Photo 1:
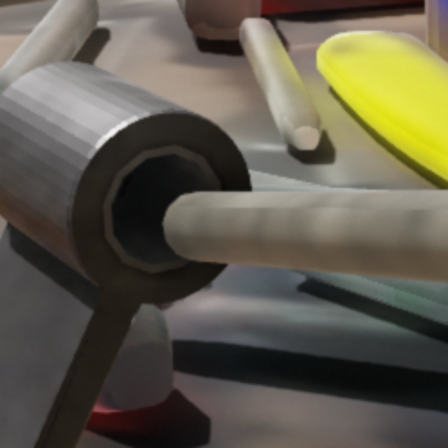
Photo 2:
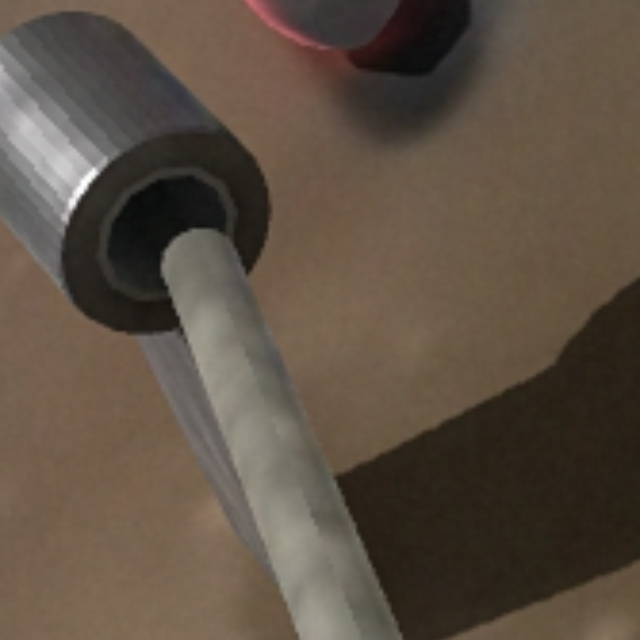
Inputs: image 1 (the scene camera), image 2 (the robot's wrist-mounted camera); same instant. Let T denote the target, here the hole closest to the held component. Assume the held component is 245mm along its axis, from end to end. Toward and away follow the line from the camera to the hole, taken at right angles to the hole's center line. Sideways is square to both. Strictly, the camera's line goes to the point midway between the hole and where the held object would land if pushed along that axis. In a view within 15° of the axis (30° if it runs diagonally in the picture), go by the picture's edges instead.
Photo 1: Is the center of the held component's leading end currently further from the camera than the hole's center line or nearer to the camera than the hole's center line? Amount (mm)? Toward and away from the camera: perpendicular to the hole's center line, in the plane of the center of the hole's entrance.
0.3 mm further
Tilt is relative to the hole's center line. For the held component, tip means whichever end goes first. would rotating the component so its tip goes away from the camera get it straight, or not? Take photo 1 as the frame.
no
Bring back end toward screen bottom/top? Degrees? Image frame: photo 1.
Toward screen bottom, 9.9°
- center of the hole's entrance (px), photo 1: [163, 209]
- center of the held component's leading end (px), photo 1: [195, 226]
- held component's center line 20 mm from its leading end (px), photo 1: [306, 230]
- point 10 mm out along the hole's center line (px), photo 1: [225, 246]
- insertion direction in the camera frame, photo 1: [-0.26, -0.20, 0.94]
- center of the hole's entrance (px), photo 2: [167, 234]
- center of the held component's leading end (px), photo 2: [200, 263]
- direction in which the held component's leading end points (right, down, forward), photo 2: [-0.16, -0.36, 0.92]
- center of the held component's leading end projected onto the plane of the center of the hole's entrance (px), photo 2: [170, 231]
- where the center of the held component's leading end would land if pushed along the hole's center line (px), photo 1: [166, 209]
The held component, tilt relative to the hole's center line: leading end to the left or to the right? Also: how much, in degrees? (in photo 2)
8.7° right
